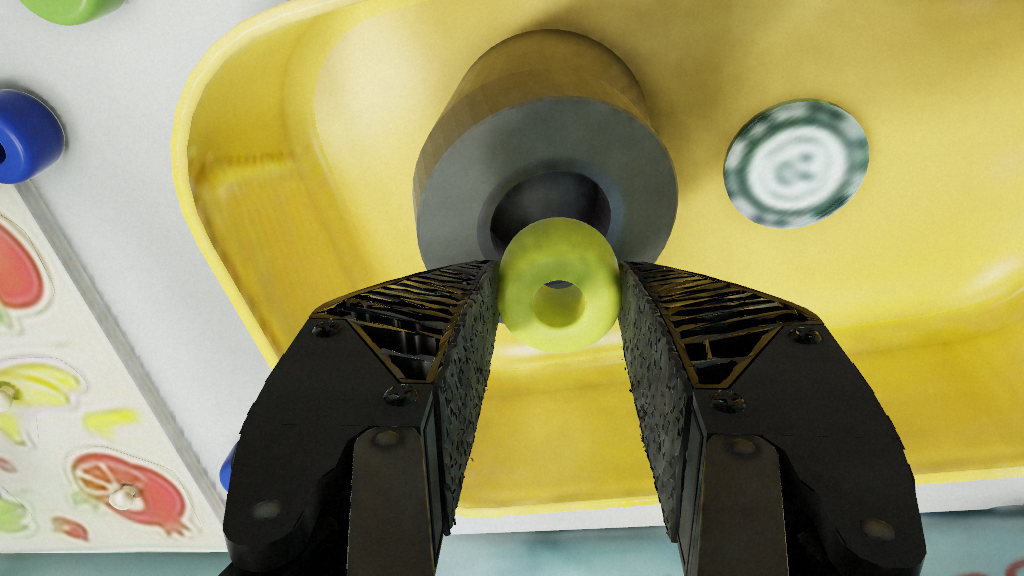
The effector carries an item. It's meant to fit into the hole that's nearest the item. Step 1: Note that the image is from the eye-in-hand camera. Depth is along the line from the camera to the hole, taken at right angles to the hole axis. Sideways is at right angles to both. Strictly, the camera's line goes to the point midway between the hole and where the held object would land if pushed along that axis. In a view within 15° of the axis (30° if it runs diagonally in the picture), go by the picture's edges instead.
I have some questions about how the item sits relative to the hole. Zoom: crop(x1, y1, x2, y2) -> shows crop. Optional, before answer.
crop(370, 120, 650, 400)
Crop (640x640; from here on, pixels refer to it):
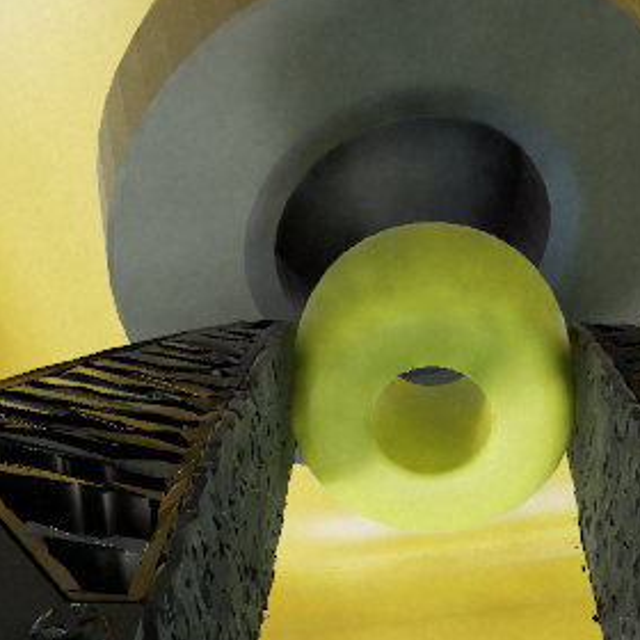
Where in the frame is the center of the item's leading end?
(431, 335)
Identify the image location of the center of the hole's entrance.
(414, 241)
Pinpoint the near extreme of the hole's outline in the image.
(367, 127)
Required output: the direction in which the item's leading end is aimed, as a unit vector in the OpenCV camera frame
[0.06, -0.46, 0.88]
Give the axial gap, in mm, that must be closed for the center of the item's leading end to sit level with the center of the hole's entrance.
8.2 mm
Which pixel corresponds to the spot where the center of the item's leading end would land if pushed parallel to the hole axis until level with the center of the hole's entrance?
(414, 292)
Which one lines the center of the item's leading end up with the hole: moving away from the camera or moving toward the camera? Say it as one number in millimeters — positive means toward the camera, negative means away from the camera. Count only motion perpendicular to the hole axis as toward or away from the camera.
+6.3
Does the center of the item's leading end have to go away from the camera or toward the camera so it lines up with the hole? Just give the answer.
toward
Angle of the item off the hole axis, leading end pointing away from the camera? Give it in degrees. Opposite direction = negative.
+14.1
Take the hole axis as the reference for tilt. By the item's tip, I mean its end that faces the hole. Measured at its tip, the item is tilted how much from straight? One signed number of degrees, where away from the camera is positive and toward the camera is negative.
+14.1°
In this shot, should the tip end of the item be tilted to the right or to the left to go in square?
It should be tilted to the left.
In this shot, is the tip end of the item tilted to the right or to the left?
It's tilted to the right.
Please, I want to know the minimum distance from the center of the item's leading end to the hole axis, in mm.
6.6
